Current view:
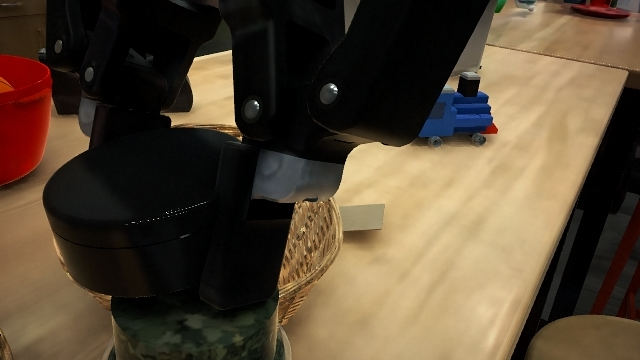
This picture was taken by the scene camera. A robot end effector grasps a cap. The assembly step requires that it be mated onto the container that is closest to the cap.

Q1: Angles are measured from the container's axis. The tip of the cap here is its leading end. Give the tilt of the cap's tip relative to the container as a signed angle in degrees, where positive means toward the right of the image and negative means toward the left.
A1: +9°

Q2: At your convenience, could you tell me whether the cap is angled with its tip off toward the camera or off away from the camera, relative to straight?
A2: Away

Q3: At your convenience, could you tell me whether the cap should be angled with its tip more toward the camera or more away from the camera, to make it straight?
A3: Toward

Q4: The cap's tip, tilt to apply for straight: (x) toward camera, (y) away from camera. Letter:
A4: x

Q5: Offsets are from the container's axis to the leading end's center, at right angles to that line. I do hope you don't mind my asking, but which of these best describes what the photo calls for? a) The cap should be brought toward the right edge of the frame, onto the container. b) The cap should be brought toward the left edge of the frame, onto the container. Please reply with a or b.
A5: a

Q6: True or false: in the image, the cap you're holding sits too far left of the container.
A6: True

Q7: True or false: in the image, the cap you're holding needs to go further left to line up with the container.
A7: False

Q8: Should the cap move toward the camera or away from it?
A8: toward
